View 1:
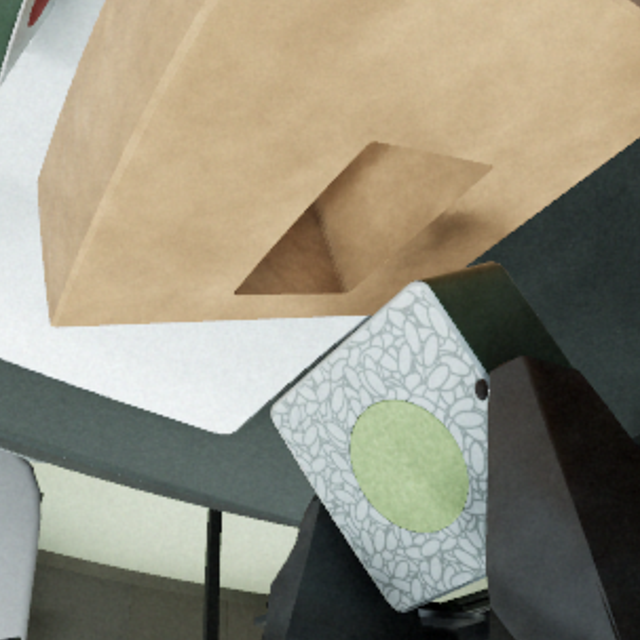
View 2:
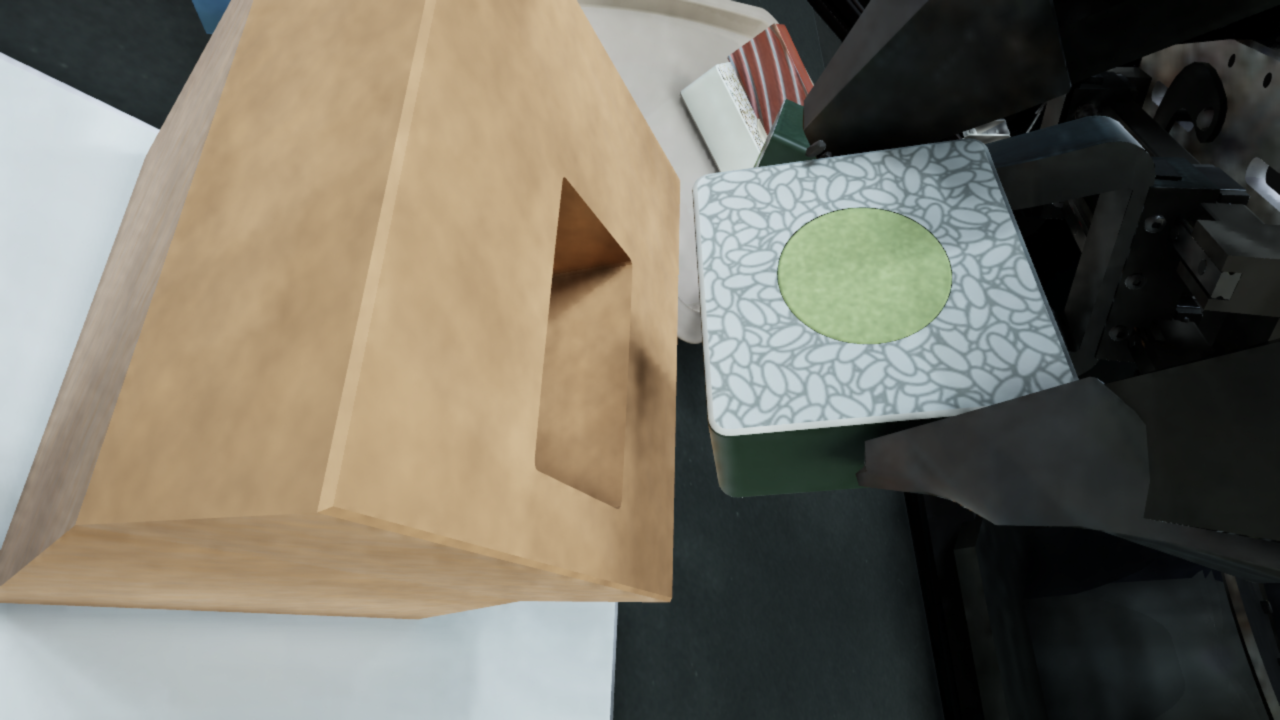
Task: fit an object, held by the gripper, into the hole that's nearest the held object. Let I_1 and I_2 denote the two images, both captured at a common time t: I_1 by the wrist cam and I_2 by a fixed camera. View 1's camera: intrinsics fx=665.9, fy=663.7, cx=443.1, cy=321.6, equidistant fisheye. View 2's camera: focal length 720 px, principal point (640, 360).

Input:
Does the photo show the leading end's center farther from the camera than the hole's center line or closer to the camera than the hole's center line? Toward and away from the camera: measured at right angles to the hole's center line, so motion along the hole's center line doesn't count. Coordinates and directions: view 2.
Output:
closer
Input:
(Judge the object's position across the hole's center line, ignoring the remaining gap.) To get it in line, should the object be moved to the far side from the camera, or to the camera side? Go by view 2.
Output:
To the far side from the camera, 1.9 mm.
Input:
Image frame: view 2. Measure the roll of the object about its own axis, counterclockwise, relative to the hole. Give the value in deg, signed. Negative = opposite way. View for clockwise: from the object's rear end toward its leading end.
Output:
-6
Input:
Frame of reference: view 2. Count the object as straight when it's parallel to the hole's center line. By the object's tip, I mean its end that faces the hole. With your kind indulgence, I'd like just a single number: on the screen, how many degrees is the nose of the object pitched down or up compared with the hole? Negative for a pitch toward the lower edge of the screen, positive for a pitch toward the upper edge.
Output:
+2°
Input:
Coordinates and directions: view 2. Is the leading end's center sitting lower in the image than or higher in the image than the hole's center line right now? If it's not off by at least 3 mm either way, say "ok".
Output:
ok
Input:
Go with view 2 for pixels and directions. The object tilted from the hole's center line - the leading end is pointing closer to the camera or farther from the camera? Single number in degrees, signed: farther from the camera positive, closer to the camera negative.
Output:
-14
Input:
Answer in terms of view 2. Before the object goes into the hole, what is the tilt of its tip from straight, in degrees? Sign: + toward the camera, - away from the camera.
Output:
+14°
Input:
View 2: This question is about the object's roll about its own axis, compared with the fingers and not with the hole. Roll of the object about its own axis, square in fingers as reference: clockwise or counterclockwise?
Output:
clockwise
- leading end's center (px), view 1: (377, 334)
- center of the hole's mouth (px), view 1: (356, 232)
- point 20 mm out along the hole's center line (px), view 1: (397, 349)
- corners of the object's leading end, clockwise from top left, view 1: (265, 410), (417, 274), (497, 255), (351, 376)
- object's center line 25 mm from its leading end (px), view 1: (470, 480)
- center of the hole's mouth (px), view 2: (592, 346)
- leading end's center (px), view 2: (705, 336)
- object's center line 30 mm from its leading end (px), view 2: (949, 313)
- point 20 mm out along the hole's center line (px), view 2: (732, 327)
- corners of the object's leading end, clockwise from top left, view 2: (690, 173), (703, 269), (719, 499), (708, 435)
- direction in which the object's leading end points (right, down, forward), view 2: [-0.99, 0.09, 0.13]
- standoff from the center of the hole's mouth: 16.8 mm
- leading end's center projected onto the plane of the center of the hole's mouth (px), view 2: (587, 352)
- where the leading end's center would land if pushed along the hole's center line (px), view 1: (344, 236)
